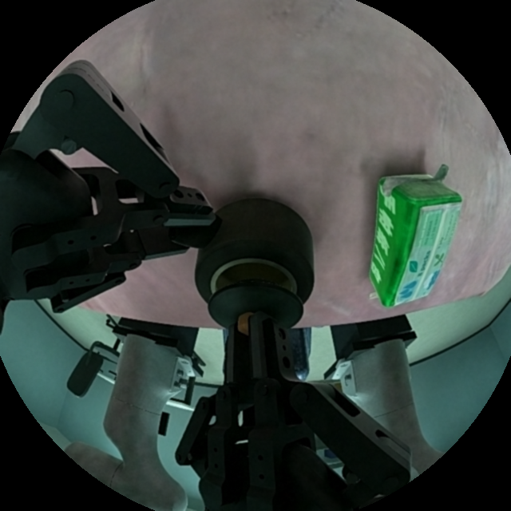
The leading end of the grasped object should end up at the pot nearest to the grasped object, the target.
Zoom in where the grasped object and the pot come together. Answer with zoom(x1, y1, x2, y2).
zoom(200, 210, 340, 350)
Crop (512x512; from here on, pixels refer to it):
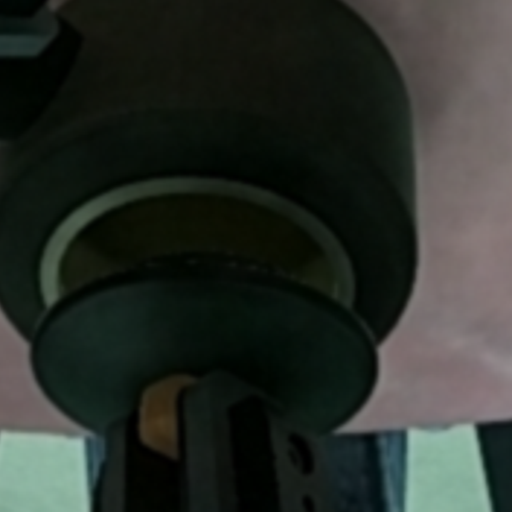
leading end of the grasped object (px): [206, 326]
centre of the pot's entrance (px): [196, 300]
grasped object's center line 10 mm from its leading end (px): [203, 372]
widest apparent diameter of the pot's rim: 280 px
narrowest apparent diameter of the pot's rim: 186 px
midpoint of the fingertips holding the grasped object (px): [201, 451]
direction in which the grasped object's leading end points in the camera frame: [0.04, -0.65, 0.75]
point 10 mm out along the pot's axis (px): [193, 342]
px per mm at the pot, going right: 5.2

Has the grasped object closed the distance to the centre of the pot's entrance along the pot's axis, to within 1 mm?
no
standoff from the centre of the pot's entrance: 6.2 mm
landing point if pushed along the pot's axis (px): [207, 300]
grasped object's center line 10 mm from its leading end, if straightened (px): [203, 370]

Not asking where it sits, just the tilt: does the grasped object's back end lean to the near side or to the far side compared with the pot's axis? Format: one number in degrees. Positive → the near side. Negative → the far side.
-3

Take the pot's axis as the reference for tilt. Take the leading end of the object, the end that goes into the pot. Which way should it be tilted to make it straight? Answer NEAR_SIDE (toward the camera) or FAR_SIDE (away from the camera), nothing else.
FAR_SIDE
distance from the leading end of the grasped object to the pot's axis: 2.2 mm
